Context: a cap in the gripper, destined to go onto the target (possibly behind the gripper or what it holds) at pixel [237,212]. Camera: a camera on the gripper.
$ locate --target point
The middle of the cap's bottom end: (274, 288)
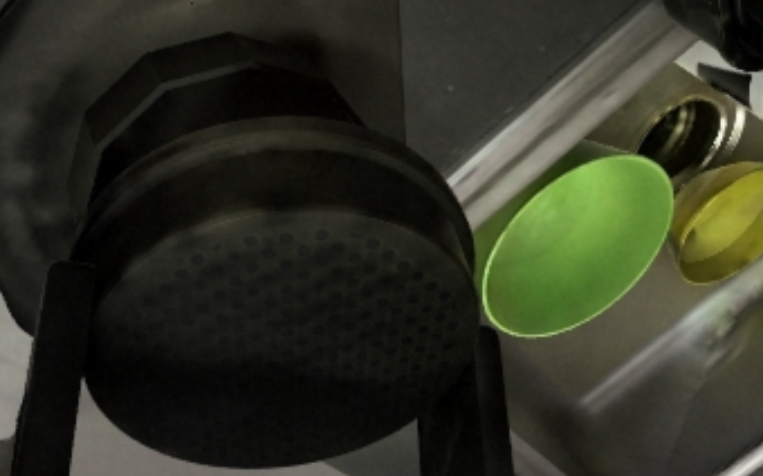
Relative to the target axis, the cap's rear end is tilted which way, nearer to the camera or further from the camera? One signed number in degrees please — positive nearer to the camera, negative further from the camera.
-1
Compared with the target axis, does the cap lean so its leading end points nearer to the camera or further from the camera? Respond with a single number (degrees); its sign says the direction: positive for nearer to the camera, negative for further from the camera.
1
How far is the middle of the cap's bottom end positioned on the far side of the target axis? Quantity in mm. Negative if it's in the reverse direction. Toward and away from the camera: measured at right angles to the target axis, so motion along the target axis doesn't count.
3.8
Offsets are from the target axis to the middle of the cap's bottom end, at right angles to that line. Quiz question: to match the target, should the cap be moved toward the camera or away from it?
Toward it
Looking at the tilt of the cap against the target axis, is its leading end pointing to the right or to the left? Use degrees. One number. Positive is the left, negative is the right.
-13
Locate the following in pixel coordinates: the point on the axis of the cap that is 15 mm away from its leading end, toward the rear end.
(284, 349)
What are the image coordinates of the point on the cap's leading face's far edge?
(331, 395)
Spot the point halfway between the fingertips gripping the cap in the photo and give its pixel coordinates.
(279, 280)
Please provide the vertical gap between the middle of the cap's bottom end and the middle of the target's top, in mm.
21.2 mm
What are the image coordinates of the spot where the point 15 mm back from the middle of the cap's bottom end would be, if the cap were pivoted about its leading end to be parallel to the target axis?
(301, 340)
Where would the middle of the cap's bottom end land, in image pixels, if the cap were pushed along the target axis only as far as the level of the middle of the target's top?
(242, 227)
